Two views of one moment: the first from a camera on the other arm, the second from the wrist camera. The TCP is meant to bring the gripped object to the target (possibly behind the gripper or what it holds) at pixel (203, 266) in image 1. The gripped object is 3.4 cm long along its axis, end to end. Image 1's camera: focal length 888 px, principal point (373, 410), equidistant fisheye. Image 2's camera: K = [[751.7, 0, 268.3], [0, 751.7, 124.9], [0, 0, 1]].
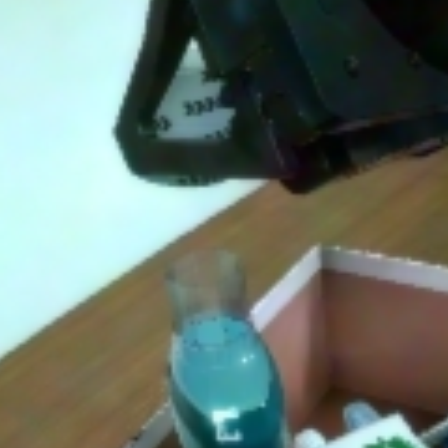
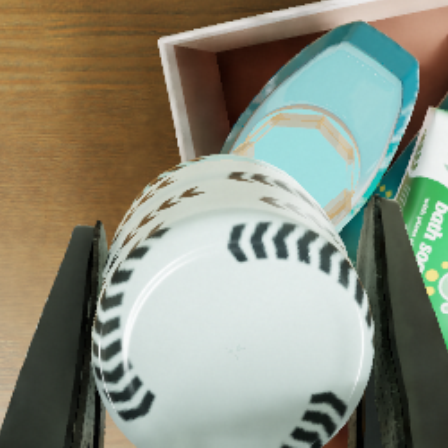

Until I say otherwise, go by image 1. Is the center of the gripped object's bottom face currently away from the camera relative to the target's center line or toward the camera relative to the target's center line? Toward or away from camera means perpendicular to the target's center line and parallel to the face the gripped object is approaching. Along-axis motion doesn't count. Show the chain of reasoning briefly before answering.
Leading end at (183, 170), target at (203, 266)
Gap along the axis ≈ 39.0 mm
Pushed straight on, it lands at (202, 282)
Its miss has a component of 14.9 px toward the camera
Scale that way ≈ 1.58 px/mm
Offset = 14.9 / 1.58 = 9.4 mm
Final answer: Toward

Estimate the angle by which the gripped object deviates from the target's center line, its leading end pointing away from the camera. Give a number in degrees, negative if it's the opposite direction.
-5

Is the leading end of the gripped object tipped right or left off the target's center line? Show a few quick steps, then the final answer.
Leading end at (183, 170)
30 mm back along its center line: (188, 71)
If it were straight, that would be at (169, 75)
The difference has a component of 20.3 px right
At about 3.57 px/mm, that's 20.3 / 3.57 = 5.7 mm
Its tail end leans asin(5.7 / 30) = 11° that way, so its leading end points left
Final answer: Left
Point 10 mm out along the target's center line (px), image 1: (199, 239)
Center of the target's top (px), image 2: (291, 181)
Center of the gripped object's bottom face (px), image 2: (223, 258)
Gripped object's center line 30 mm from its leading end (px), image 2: (233, 338)
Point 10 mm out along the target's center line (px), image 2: (286, 189)
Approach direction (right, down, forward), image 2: [0.11, -0.07, 0.99]
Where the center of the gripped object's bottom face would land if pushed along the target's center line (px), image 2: (255, 212)
